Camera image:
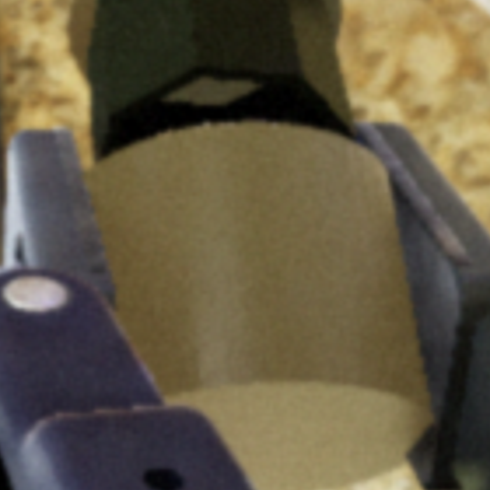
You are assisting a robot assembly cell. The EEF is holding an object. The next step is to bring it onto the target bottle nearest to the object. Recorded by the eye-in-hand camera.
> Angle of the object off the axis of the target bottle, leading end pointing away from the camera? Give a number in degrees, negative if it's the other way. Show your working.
Leading end at [222, 200]
20 mm back along its center line: [246, 390]
If it were straight, that would be at [243, 356]
The difference has a component of 42.4 px further from the camera
At about 6.99 px/mm, that's 42.4 / 6.99 = 6.1 mm
Its back end leans asin(6.1 / 20) = 18° that way, so its leading end points nearer to the camera
Answer: -18

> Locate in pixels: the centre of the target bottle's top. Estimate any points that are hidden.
[222, 163]

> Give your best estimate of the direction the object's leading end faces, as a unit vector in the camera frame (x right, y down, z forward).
[0.00, -0.86, 0.52]

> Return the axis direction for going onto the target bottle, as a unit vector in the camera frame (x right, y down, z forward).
[0.06, -0.66, 0.75]

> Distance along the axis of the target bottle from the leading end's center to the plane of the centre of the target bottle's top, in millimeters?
4.6 mm

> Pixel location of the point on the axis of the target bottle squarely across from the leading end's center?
[227, 195]

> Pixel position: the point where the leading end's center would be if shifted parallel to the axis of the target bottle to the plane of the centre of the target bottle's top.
[218, 168]
